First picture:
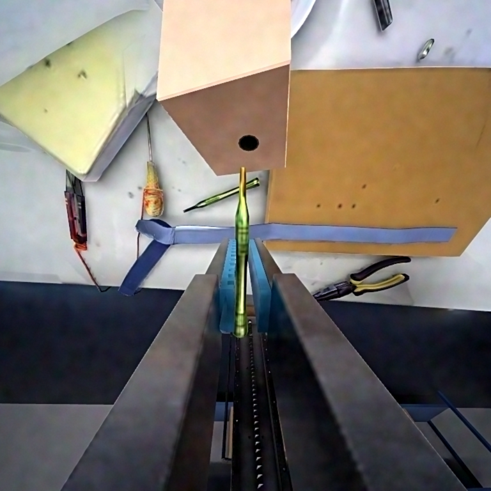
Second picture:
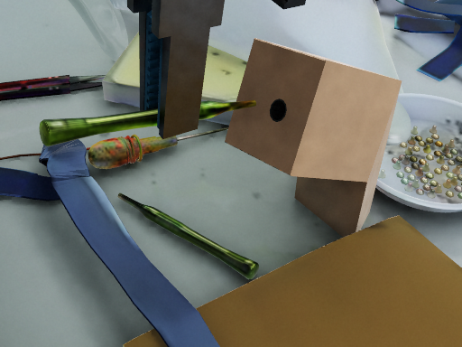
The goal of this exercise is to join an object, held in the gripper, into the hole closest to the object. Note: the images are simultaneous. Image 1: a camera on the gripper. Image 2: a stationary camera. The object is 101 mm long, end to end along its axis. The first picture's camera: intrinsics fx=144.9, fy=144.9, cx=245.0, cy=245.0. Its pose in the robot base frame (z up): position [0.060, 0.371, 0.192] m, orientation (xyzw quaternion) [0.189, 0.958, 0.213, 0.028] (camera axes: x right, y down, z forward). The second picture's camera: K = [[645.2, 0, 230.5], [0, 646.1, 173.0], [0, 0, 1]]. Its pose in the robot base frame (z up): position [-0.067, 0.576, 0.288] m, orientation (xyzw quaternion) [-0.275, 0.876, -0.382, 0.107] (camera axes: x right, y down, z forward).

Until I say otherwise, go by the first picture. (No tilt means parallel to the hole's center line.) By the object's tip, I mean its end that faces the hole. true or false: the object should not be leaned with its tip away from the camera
false
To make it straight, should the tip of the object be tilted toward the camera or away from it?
The tip should be tilted 16° away from the camera.
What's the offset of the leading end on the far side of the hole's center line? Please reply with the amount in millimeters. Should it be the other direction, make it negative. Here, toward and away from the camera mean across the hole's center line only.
-0.3
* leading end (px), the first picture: (243, 168)
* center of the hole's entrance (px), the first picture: (248, 143)
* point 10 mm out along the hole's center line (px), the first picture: (248, 161)
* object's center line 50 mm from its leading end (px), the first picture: (241, 258)
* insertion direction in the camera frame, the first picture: [0.02, -1.00, 0.08]
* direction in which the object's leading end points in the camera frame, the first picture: [0.02, -0.98, -0.20]
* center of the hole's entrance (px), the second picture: (278, 110)
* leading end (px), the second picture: (254, 103)
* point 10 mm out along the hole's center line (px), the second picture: (263, 107)
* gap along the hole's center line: 14.2 mm
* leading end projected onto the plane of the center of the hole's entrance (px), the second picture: (275, 106)
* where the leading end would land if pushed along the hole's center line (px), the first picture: (243, 143)
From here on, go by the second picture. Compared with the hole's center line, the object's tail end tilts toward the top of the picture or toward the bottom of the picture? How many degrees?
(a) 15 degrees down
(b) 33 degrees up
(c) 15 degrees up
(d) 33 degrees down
a
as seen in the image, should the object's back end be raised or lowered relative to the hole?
it should be raised.
